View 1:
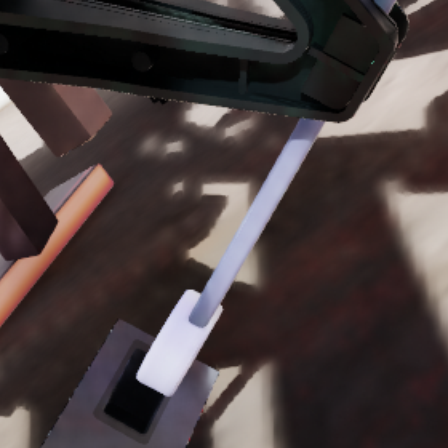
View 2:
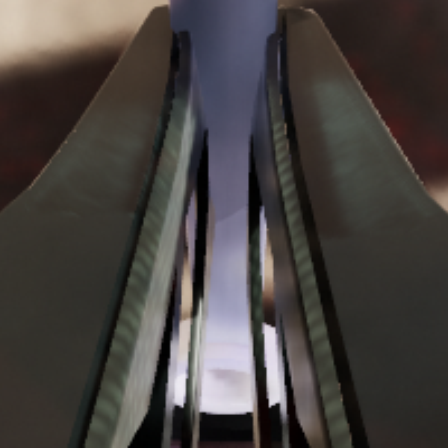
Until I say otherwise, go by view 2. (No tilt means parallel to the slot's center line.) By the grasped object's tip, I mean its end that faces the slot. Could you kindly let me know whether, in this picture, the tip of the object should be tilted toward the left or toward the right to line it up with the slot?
The tip should be tilted toward the left.
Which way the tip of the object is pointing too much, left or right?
It points too much to the right.
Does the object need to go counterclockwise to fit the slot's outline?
Yes
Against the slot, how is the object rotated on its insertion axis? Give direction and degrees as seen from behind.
Clockwise 3°
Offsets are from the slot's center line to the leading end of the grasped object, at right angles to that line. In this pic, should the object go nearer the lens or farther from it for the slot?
Nearer
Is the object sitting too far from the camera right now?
Yes
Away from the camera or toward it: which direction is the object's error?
Away from the camera.
